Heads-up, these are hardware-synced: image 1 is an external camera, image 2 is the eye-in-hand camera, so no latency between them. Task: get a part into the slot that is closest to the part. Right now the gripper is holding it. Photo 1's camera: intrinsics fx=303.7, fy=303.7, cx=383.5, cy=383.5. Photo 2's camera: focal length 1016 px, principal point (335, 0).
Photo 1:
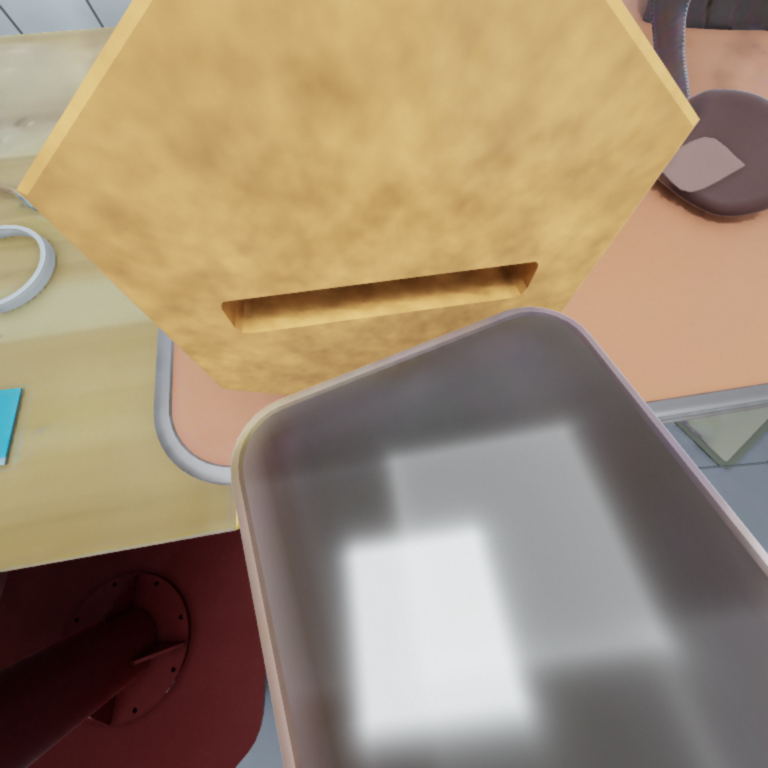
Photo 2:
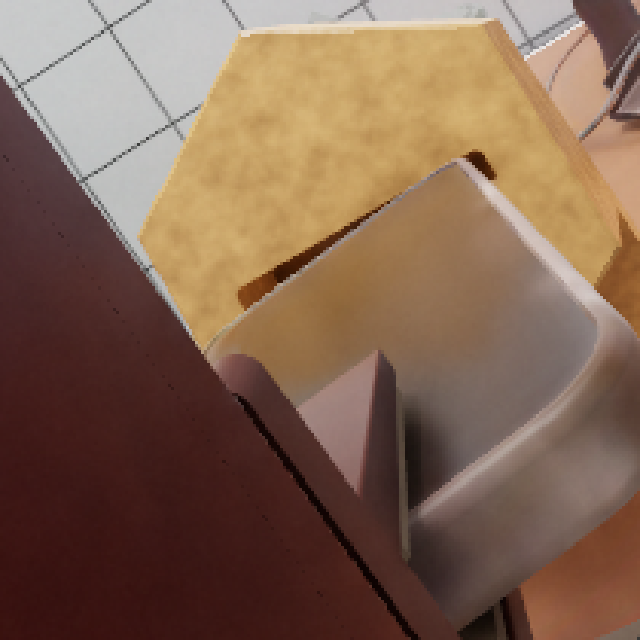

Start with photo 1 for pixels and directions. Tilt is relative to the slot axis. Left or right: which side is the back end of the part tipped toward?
Right
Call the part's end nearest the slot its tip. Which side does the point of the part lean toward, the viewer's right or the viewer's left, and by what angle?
The viewer's left, 11.9°
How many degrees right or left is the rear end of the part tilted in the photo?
11.9° right.
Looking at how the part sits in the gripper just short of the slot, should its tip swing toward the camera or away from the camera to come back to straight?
Its tip should swing 6.2° away from the camera.
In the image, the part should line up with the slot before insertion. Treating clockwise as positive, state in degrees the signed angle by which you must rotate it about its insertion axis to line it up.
+4.7°
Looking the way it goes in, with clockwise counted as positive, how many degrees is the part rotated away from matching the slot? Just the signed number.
-4.7
